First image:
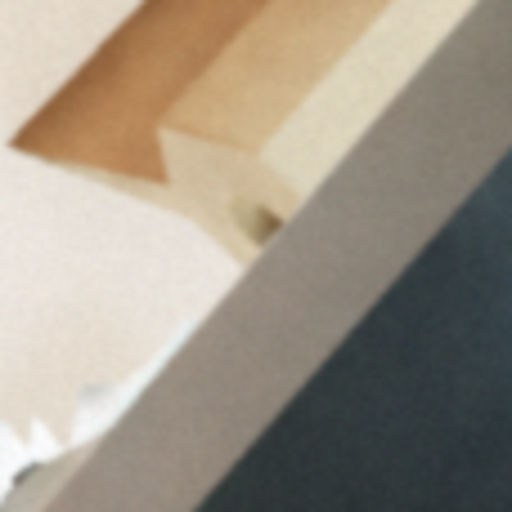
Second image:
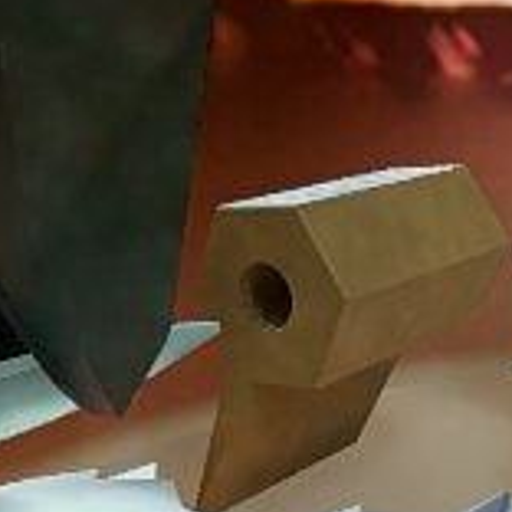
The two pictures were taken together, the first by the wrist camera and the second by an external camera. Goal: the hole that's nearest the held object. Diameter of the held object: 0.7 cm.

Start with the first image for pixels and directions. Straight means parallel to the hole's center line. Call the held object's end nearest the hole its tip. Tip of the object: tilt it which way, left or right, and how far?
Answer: 10.2° to the right

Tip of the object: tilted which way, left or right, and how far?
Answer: 10.2° to the left

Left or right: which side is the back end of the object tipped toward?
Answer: Right

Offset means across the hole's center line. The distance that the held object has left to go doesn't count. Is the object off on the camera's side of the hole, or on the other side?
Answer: the other side

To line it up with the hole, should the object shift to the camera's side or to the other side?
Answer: the camera's side

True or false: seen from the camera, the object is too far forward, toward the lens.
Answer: False
